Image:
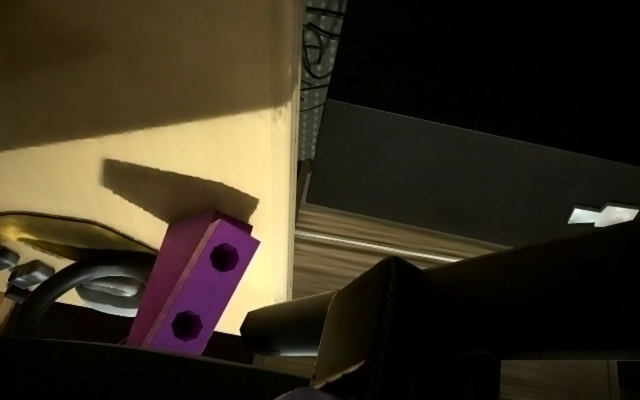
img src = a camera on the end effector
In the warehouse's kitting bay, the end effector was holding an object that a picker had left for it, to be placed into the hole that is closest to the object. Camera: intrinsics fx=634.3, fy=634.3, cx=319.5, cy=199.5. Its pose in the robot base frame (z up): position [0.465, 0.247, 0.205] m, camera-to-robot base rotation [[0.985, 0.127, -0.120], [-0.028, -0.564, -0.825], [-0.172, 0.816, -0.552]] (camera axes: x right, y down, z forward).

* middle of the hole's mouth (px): [187, 325]
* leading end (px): [261, 331]
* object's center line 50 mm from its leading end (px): [325, 323]
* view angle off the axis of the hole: 10°
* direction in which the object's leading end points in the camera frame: [-0.39, 0.22, 0.89]
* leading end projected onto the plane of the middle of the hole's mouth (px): [174, 318]
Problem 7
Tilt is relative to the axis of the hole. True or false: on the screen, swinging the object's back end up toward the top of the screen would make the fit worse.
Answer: True
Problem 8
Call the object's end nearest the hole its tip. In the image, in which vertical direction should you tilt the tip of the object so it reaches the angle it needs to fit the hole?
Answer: Up
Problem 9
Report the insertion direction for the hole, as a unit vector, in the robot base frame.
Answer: [-0.46, -0.83, -0.32]
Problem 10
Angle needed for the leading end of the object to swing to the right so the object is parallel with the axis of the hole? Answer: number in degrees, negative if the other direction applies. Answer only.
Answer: 1
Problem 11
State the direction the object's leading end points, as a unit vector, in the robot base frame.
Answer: [-0.47, -0.85, -0.24]
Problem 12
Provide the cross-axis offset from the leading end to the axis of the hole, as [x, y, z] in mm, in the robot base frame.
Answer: [6.7, -4.1, 1.2]
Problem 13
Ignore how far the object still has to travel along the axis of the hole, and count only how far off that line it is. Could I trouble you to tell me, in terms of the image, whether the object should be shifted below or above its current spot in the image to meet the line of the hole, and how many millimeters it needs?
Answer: Below, 3.8 mm
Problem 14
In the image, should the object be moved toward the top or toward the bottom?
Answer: Bottom
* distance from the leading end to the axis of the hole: 8.0 mm
